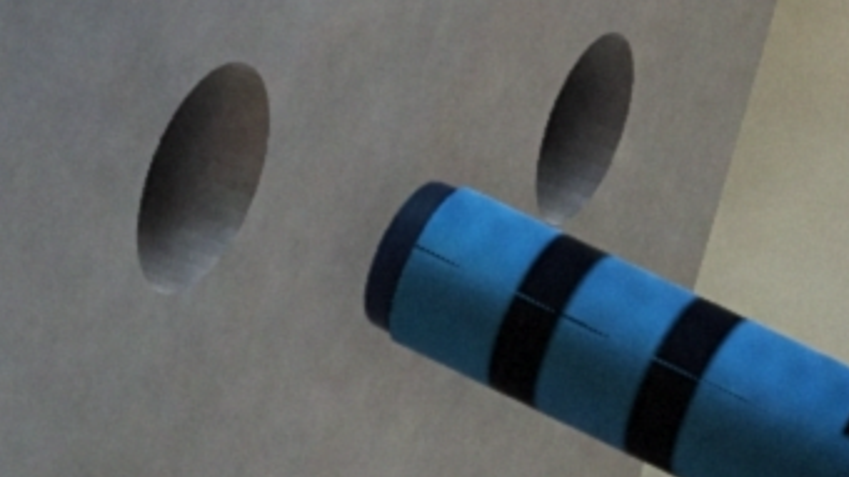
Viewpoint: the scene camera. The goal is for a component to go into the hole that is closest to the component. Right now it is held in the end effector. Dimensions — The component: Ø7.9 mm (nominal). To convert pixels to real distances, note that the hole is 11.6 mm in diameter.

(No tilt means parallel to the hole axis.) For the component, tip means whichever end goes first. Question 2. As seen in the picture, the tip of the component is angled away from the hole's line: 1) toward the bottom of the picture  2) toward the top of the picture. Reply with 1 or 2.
2

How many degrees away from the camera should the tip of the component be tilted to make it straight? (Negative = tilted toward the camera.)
7°

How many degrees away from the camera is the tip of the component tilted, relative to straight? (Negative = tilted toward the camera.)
-7°
